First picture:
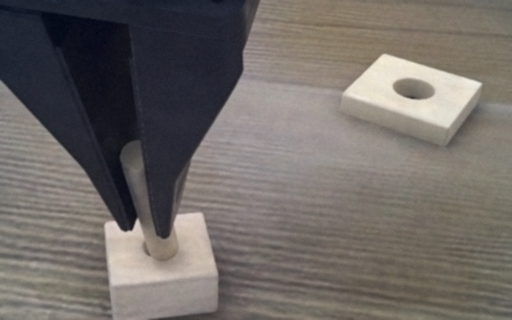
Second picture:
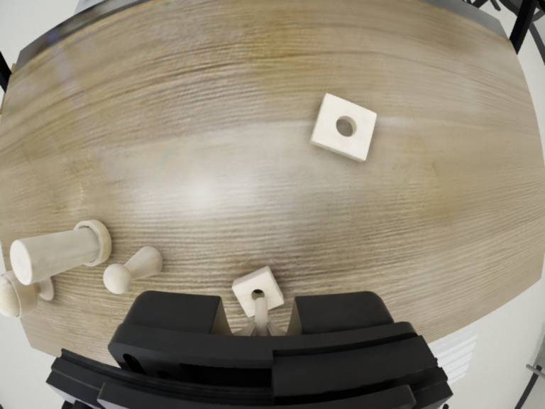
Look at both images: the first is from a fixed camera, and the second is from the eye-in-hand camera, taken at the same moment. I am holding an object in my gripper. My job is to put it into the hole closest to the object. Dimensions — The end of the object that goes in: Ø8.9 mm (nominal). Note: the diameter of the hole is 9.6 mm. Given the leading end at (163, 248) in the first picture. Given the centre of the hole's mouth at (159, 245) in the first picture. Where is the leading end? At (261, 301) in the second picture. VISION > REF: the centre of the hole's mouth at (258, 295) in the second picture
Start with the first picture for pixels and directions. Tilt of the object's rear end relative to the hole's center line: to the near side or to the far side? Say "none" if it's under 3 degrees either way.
near side
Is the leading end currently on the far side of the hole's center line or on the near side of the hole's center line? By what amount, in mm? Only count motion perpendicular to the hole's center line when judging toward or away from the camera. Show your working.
The first picture: leading end at (163, 248), hole at (159, 245)
The second picture: leading end at (261, 301), hole at (258, 295)
Let g be the gap along the axis, d the offset away from the first picture's camera, and s the offset to the right in the first picture
s ≈ 1.2 mm
In the first picture it looks -0.9 mm out along the axis: 0.75 g + 0.66 d = -0.9
In the second picture it looks 4.0 mm out along the axis: 0.4 g - 0.85 d - 0.35 s = 4.0
Solving: g = 2.4 mm, d = -4.1 mm
=> 4.1 mm to the near side
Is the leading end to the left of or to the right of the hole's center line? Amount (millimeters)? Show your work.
Leading end at (163, 248), hole at (159, 245)
Gap along the axis ≈ 2.4 mm
Pushed straight in, it lands at (164, 254)
Its miss has a component of 4.1 px right
Scale that way ≈ 3.46 px/mm
Offset = 4.1 / 3.46 = 1.2 mm
=> 1.2 mm right
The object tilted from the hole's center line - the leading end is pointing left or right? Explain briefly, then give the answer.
Leading end at (163, 248)
30 mm back along its center line: (148, 194)
If it were straight, that would be at (162, 163)
The difference has a component of 14.1 px left
At about 3.85 px/mm, that's 14.1 / 3.85 = 3.7 mm
Its rear end leans asin(3.7 / 30) = 7° that way, so its leading end points right
=> right
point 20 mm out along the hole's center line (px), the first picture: (158, 191)
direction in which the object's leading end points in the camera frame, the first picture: [0.04, 0.56, 0.83]
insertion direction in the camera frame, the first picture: [-0.05, 0.81, 0.58]
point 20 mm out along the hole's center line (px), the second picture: (257, 307)
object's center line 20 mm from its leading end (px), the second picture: (261, 321)
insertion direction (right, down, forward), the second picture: [-0.04, -0.03, 1.00]
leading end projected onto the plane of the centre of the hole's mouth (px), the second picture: (261, 299)
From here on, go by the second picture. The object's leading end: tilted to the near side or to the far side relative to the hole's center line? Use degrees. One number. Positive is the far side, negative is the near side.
-21
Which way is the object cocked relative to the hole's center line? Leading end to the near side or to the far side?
near side
